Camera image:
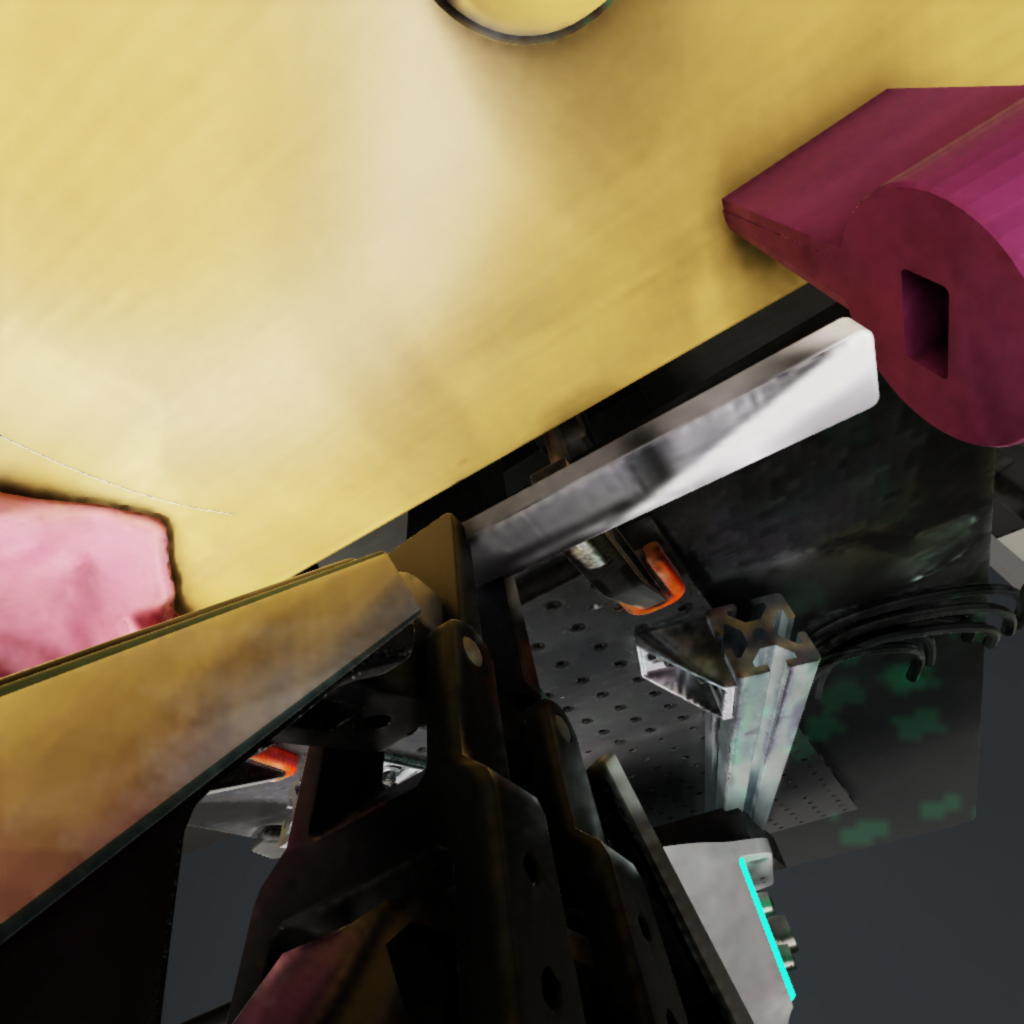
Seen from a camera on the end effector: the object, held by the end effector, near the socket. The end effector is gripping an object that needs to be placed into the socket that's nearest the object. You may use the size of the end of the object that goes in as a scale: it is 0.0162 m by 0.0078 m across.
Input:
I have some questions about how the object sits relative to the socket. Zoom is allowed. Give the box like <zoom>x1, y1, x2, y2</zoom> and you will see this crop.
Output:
<zoom>514, 210, 1024, 720</zoom>
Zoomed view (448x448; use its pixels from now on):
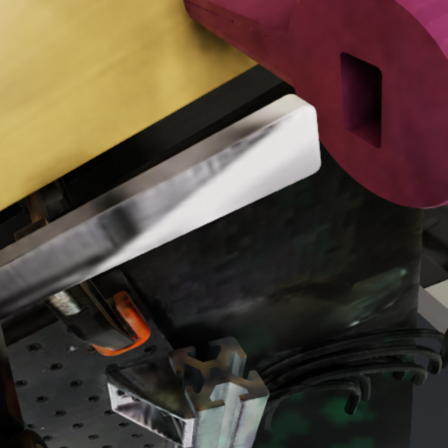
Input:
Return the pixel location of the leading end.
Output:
(311, 128)
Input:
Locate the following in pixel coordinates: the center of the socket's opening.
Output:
(360, 101)
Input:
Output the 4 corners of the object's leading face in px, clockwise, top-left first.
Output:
(294, 88), (316, 102), (329, 166), (307, 149)
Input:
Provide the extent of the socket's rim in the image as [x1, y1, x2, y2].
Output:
[339, 50, 382, 150]
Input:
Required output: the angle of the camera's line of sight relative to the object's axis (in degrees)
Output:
72°
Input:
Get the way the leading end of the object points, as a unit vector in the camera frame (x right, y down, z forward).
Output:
[0.83, -0.43, -0.35]
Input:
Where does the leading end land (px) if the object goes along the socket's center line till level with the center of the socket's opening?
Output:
(367, 99)
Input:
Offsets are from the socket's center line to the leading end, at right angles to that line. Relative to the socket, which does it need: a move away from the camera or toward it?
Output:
away
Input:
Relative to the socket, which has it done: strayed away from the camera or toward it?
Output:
toward
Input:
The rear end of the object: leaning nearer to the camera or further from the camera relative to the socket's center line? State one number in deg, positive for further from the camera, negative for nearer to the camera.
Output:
3
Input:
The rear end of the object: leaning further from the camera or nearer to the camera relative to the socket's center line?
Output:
further
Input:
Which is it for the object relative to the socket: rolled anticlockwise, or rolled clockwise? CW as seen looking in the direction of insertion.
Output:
anticlockwise
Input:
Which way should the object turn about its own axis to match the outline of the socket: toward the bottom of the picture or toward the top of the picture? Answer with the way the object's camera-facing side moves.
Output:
down
